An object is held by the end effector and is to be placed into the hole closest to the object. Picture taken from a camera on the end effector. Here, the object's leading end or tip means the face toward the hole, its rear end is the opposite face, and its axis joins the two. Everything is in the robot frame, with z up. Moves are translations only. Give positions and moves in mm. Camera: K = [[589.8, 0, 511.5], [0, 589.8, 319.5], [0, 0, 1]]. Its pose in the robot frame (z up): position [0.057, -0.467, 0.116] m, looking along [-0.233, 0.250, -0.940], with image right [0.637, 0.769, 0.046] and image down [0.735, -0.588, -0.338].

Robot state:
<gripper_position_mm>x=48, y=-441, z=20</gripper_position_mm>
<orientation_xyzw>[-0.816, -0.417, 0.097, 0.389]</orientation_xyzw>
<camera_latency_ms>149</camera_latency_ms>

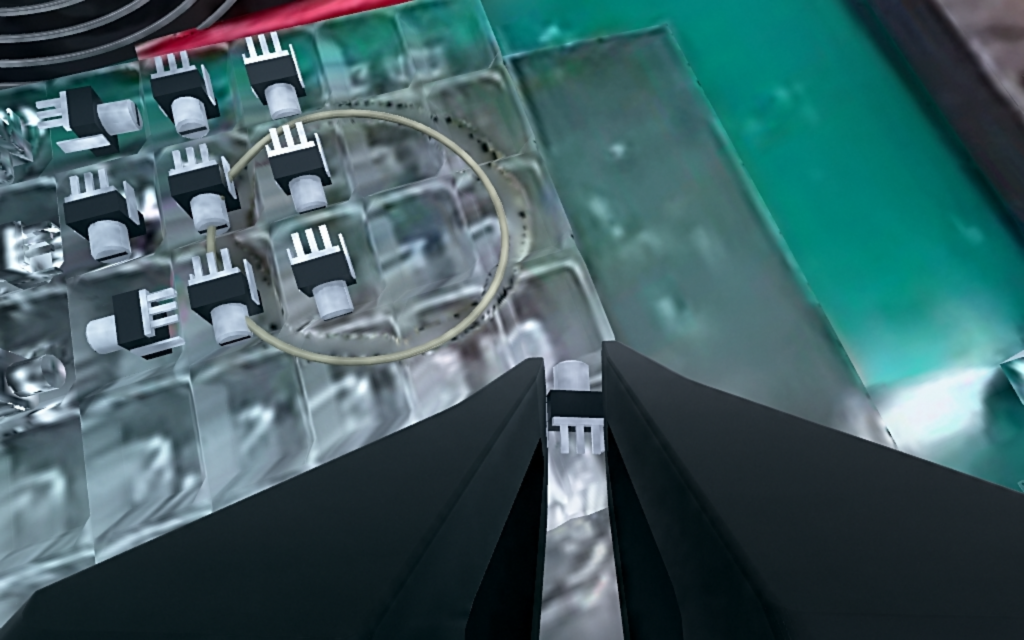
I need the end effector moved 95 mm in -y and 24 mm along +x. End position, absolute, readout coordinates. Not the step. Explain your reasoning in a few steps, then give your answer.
Now at x=48, y=-441, z=20
Move by x=24, y=-95, z=0
x: 48 + 24 = 72
y: -441 - 95 = -536
z: 20 + 0 = 20
Final answer: x=72, y=-536, z=20
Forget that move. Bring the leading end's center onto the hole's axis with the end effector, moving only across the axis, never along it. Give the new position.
x=53, y=-438, z=20
